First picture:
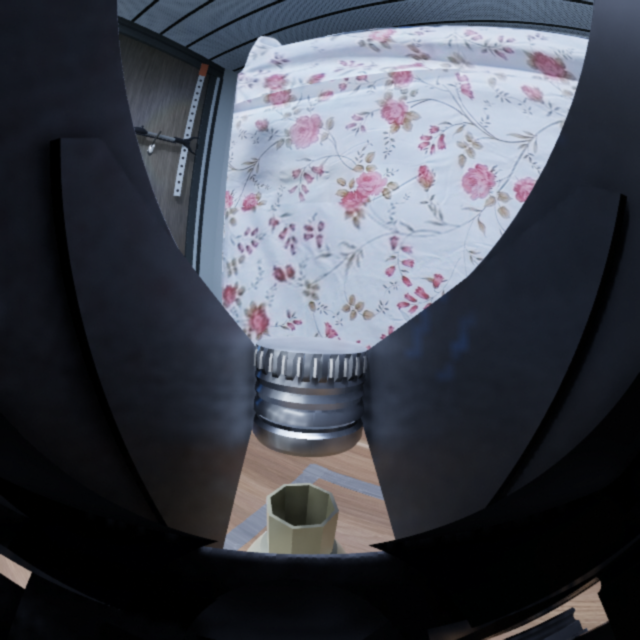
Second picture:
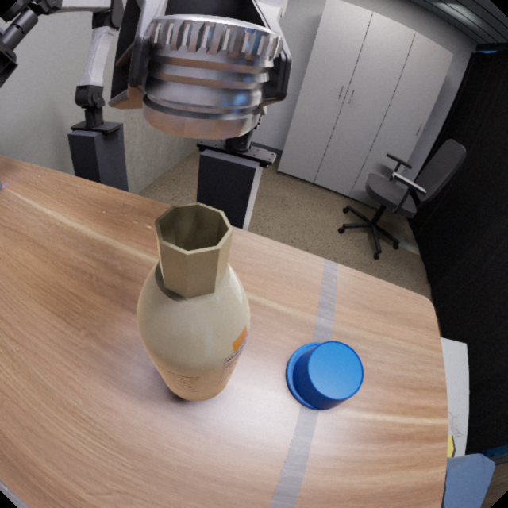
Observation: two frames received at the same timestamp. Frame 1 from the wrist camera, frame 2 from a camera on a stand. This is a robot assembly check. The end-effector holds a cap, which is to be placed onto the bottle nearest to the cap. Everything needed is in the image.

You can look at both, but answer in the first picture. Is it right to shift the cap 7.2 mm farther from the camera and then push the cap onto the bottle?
No. Swing the cap's rear end 7 deg closer to the camera, pivoting on its lower end. Then make that move, and guide it straight on.
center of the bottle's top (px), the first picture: [302, 504]
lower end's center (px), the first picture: [307, 434]
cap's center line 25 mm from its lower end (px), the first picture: [311, 354]
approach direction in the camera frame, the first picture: [-0.08, 0.98, 0.17]
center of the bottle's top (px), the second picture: [193, 224]
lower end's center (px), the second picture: [200, 115]
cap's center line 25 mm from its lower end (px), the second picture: [215, 33]
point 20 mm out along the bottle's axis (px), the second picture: [196, 173]
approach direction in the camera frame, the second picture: [-0.20, 0.68, 0.71]
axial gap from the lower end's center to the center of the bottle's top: 36.1 mm
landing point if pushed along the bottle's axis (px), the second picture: [192, 212]
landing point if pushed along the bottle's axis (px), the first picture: [301, 517]
